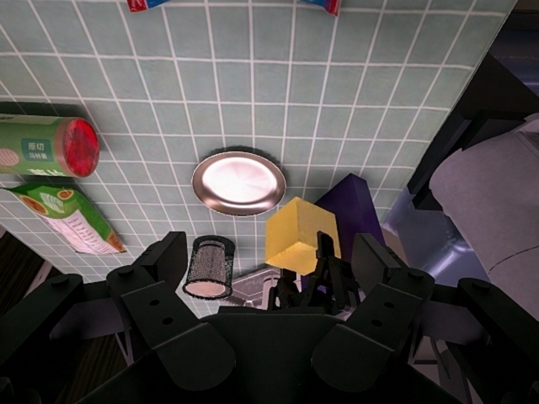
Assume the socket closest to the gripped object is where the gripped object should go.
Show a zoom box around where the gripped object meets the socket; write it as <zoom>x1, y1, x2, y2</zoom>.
<zoom>250, 180, 380, 310</zoom>
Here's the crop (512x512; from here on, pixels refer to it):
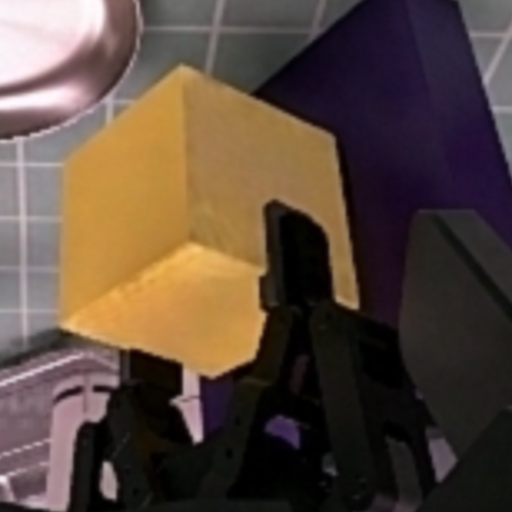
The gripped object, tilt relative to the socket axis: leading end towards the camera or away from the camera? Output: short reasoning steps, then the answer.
If it were straight, the gripped object would be seen about 53° from end-on
It's seen about 51° from end-on
Its tail end leans 53 - 51 = 2° towards the camera, so its leading end points away from the camera
=> Away
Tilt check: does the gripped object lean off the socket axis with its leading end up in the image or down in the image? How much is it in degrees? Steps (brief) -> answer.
Leading end at [273, 258]
50 mm back along its center line: [165, 213]
If it were straight, that would be at [159, 219]
The difference has a component of 7.0 px up in the image
At about 2.95 px/mm, that's 7.0 / 2.95 = 2.4 mm
Its tail end leans asin(2.4 / 50) = 3° that way, so its leading end points down in the image
=> Down, 3 degrees
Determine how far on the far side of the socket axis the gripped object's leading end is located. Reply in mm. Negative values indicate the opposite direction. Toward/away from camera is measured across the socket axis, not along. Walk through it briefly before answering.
Leading end at [273, 258], socket at [288, 267]
Gap along the axis ≈ 9.6 mm
Pushed straight in, it lands at [294, 265]
Its miss has a component of 4.8 px towards the camera
Scale that way ≈ 1.72 px/mm
Offset = 4.8 / 1.72 = 2.8 mm
=> -2.8
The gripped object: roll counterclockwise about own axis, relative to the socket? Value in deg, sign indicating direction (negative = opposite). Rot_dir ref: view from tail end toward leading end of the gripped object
-2
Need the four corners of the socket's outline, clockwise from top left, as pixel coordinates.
[219, 231], [342, 140], [375, 313], [235, 392]
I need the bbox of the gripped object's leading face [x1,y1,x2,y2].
[203, 134, 362, 379]
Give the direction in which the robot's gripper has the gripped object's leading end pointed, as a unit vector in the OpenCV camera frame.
[0.81, 0.37, 0.45]
